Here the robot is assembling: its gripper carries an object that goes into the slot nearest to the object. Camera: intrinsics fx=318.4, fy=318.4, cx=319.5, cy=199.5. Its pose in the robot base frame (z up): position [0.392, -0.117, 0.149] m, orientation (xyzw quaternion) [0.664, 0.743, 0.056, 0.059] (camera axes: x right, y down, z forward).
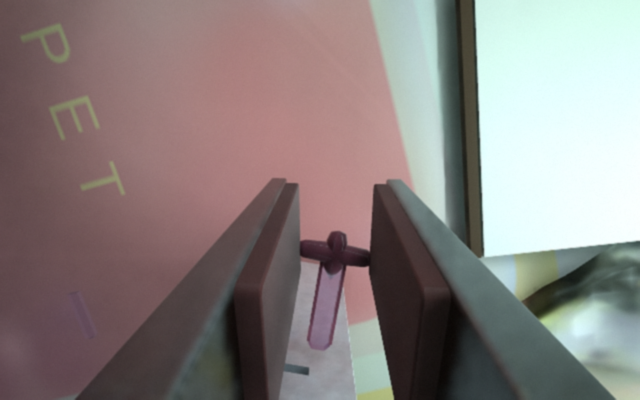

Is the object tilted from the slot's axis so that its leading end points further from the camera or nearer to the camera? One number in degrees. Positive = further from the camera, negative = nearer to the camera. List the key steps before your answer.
If it were straight, the object would be seen about 56° from end-on
It's seen about 56° from end-on
Its back end leans 56 - 56 = 0°
Final answer: 0
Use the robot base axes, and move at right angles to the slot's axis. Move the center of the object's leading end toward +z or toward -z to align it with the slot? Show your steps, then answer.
Move to the right ≈ -4.7 mm, along [0.06, 1.00, 0.07]
Move further from the camera ≈ -3.8 mm, along [0.00, 0.07, -1.00]
z: -4.7 × 0.07 + -3.8 × -1.0 = 3.5 mm
Final answer: +z
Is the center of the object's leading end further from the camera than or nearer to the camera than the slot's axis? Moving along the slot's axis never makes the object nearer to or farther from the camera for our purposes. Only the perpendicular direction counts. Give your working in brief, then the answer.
Leading end at (317, 347), slot at (294, 369)
Gap along the axis ≈ 4.5 mm
Pushed straight in, it lands at (315, 362)
Its miss has a component of 10.1 px further from the camera
Scale that way ≈ 2.66 px/mm
Offset = 10.1 / 2.66 = 3.8 mm
Final answer: Further
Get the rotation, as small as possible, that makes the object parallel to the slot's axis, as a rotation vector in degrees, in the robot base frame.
[0, 0, -1]
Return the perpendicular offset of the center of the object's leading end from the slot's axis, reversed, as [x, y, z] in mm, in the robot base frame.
[-0.3, -4.9, 3.5]
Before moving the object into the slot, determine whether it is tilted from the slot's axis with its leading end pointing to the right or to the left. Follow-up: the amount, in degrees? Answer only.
1 deg right
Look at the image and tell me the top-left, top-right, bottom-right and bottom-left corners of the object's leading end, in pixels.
(307, 343), (328, 346), (328, 351), (306, 348)
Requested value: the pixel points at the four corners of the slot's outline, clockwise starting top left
(281, 362), (309, 367), (308, 375), (279, 370)
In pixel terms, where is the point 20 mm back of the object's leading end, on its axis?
(331, 274)
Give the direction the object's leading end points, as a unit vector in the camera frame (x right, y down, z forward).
[-0.16, 0.97, 0.16]
